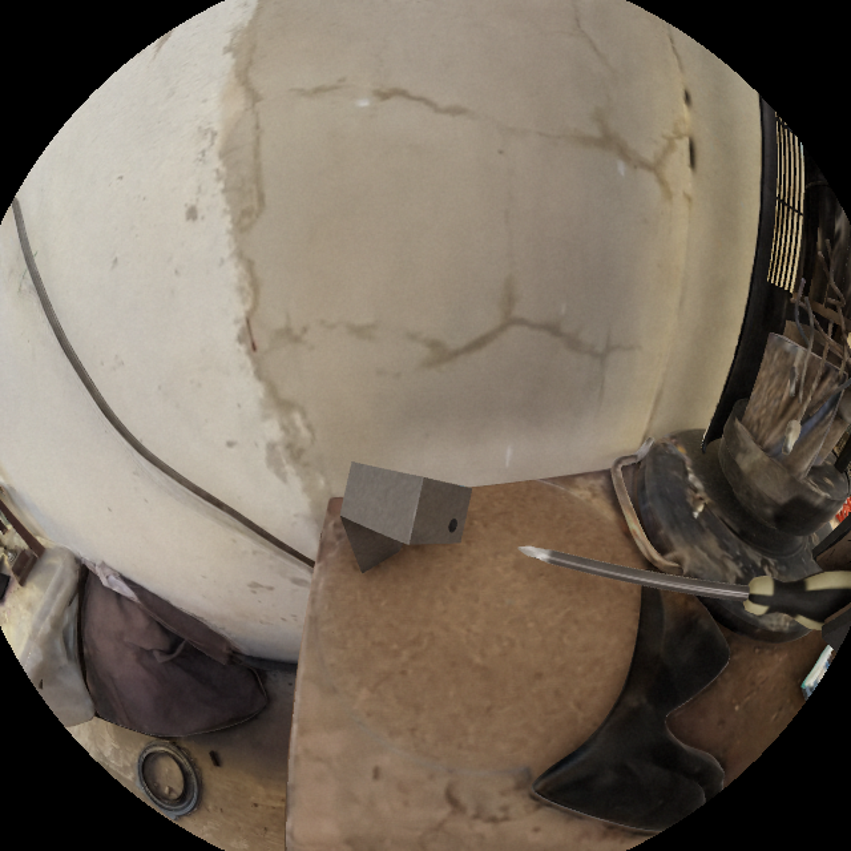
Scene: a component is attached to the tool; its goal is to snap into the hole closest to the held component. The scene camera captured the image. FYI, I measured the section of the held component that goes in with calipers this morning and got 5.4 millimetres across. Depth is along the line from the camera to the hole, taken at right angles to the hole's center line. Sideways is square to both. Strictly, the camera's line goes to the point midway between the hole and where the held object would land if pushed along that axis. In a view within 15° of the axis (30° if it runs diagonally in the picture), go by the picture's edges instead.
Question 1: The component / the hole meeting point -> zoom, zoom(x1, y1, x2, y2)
zoom(400, 420, 620, 640)
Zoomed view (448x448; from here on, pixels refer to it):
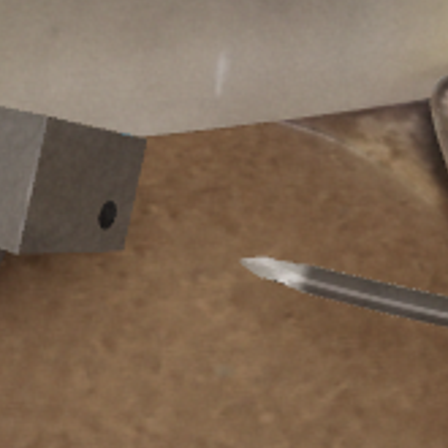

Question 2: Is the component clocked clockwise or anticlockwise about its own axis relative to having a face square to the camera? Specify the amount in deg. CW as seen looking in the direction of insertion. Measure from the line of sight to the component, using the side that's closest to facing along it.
Hard to tell from this view: somewhere between 35 deg clockwise and 10 deg anticlockwise. I'd look again from closer, or from another side.
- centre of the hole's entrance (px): (107, 215)
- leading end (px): (241, 261)
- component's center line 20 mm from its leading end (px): (337, 286)
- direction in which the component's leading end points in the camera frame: [-0.75, -0.08, 0.66]
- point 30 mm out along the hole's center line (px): (230, 248)
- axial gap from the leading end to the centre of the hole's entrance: 32.6 mm
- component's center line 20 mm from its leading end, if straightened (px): (338, 284)
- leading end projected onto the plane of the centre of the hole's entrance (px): (107, 223)
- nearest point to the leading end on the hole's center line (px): (242, 251)
